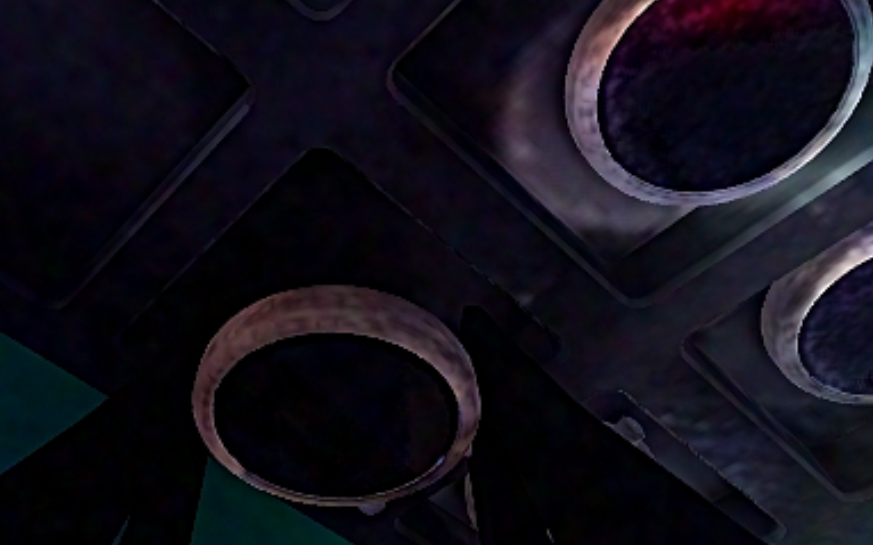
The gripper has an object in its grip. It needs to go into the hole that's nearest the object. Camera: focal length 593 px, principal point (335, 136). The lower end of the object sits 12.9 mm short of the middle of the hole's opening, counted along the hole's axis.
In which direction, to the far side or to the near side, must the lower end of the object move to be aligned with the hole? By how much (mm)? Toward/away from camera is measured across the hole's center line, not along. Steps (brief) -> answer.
Leading end at (336, 382), hole at (338, 349)
Gap along the axis ≈ 12.9 mm
Pushed straight in, it lands at (338, 326)
Its miss has a component of 23.0 px to the near side
Scale that way ≈ 4.02 px/mm
Offset = 23.0 / 4.02 = 5.7 mm
Answer: Far side, 5.7 mm

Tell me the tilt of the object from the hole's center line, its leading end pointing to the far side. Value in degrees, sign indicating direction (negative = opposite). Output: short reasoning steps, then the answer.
If it were straight, the object would be seen about 48° from end-on
It's seen about 50° from end-on
Its back end leans 50 - 48 = 2° to the far side, so its leading end points to the near side
Answer: -2

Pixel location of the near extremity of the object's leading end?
(340, 278)

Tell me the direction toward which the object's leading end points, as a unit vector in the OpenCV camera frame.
[0.03, -0.46, 0.89]

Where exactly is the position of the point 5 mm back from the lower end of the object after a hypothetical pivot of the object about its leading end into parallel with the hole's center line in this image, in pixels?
(335, 407)

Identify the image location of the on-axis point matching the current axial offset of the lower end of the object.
(336, 406)
